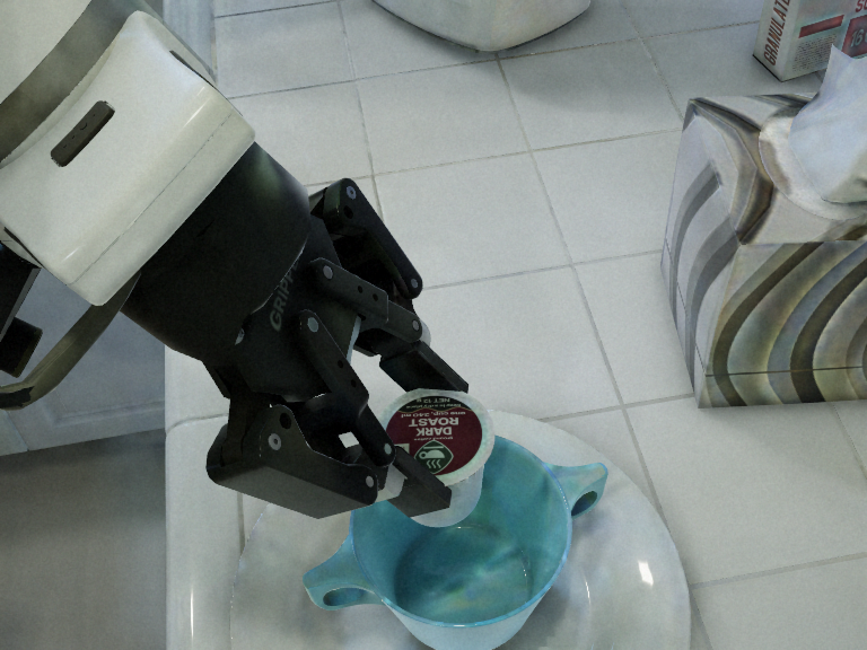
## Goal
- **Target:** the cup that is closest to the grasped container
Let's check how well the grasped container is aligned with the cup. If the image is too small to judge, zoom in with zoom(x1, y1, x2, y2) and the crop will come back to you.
zoom(180, 200, 630, 650)
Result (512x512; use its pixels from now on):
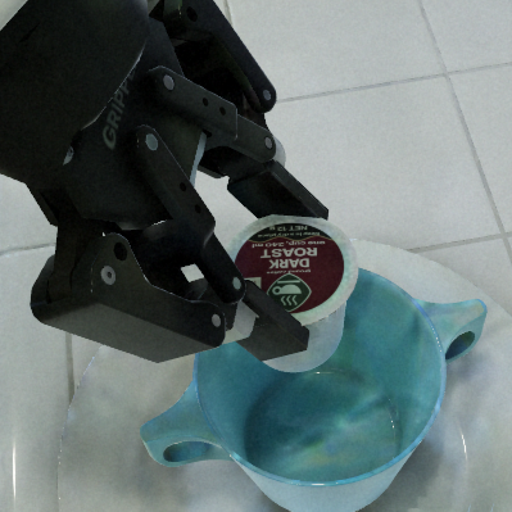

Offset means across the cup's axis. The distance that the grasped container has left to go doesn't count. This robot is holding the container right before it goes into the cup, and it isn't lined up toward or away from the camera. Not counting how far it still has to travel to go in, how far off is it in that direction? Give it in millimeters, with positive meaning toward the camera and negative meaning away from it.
-14.4 mm

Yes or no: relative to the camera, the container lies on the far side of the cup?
Yes

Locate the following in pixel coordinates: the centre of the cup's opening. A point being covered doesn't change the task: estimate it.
(318, 366)

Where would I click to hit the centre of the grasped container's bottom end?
(295, 334)

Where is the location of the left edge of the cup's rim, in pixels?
(197, 375)

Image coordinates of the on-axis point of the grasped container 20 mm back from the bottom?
(292, 306)

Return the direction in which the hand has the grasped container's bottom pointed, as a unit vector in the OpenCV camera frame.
[0.06, 0.66, 0.75]

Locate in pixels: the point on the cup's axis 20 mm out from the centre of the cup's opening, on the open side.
(317, 339)

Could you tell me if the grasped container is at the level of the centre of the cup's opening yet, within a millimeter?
yes

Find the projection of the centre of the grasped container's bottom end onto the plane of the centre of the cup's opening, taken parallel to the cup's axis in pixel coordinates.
(295, 335)

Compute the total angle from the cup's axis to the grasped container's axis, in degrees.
1
